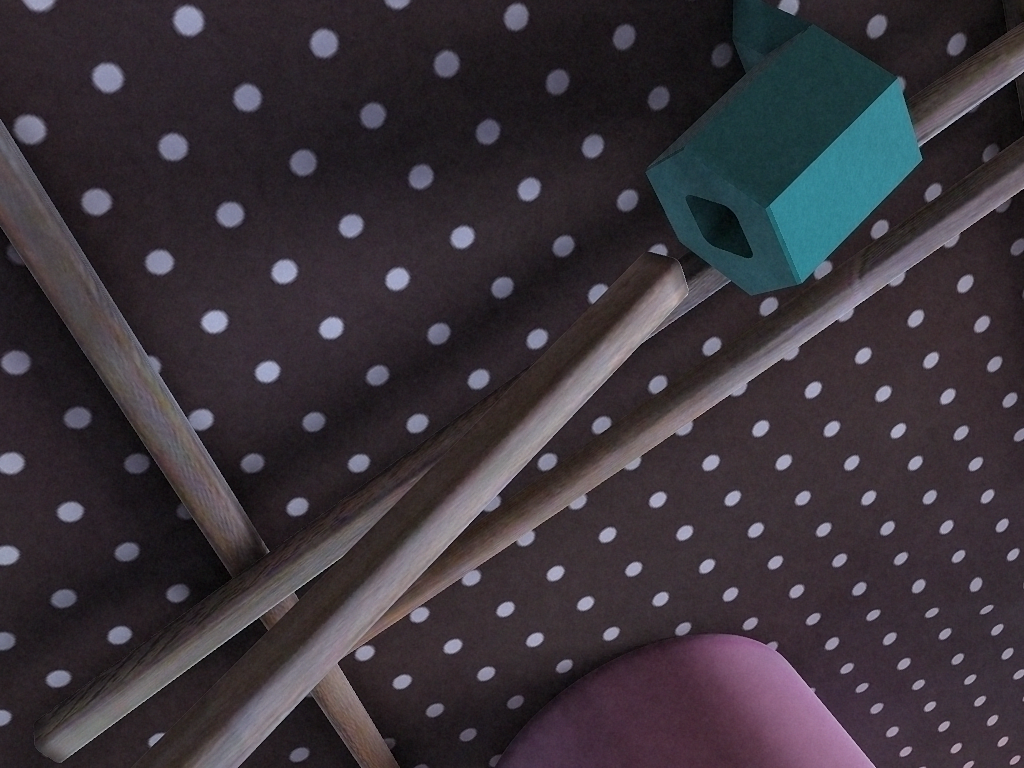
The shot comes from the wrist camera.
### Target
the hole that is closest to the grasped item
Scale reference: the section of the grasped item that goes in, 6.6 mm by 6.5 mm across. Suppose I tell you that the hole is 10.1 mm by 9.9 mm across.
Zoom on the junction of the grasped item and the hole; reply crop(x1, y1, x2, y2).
crop(510, 120, 810, 420)
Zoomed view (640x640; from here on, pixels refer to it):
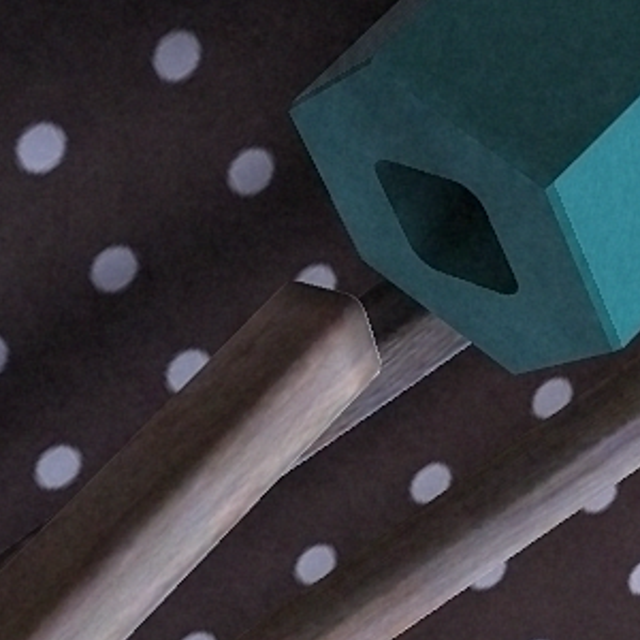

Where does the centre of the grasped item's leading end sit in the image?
(336,323)

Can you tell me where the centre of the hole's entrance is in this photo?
(445,227)

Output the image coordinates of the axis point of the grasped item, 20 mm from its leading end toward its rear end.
(132,530)

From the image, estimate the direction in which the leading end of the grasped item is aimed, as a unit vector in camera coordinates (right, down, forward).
[0.65, -0.65, 0.40]

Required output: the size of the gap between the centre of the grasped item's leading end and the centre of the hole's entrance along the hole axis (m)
0.0111 m

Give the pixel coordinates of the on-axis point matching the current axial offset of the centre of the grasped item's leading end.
(329,342)

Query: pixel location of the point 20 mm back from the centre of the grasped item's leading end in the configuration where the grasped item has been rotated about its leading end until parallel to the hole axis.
(112,543)

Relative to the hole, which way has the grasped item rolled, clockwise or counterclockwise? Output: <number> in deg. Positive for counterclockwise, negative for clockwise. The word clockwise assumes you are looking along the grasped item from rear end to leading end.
-3

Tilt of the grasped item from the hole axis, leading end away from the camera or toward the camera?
Away

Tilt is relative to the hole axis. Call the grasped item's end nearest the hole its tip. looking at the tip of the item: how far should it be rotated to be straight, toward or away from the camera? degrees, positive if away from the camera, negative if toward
-11°

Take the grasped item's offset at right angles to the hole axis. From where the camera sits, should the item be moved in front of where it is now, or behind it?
behind

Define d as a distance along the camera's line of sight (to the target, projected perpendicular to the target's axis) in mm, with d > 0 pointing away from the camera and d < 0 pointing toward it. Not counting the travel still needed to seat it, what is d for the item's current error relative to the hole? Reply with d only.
-3.2

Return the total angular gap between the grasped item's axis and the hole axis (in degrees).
11°
